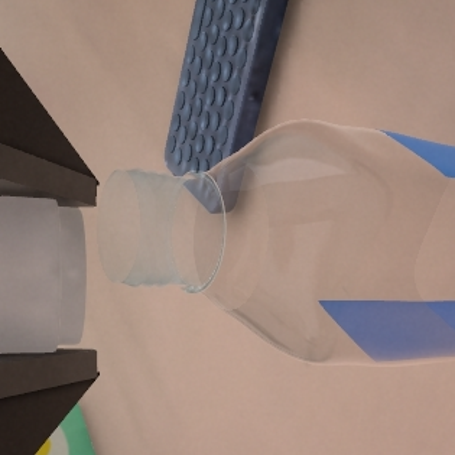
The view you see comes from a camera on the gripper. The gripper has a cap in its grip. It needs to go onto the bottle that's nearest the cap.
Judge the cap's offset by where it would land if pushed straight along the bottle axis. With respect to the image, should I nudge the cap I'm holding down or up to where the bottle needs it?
up
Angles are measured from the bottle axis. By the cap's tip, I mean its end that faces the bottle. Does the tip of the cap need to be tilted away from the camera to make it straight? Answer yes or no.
yes
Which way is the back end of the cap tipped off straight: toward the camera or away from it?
The back end is tipped away from the camera.
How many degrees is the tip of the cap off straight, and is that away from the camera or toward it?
13°, toward the camera
